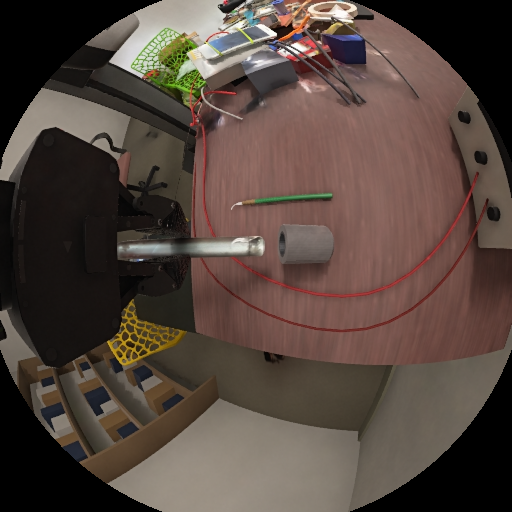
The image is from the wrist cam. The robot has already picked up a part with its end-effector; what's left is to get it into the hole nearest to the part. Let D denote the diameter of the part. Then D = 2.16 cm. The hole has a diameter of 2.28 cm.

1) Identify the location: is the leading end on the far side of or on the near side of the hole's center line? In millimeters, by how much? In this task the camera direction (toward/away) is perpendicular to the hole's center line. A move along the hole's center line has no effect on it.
Unclear from this view: somewhere between 4.0 mm to the far side and 21.0 mm to the far side. I'd look again from closer, or from another side.
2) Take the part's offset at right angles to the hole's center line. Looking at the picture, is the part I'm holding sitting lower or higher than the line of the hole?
lower
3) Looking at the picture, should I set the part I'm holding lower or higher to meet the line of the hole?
higher
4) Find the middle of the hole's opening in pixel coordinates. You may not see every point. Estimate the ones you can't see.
[282, 244]
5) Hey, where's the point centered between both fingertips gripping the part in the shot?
[186, 245]
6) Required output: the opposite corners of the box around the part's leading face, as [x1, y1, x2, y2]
[261, 237, 265, 255]
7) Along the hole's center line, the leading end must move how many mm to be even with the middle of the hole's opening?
18.1 mm
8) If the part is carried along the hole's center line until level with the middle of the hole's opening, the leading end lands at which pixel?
[279, 246]
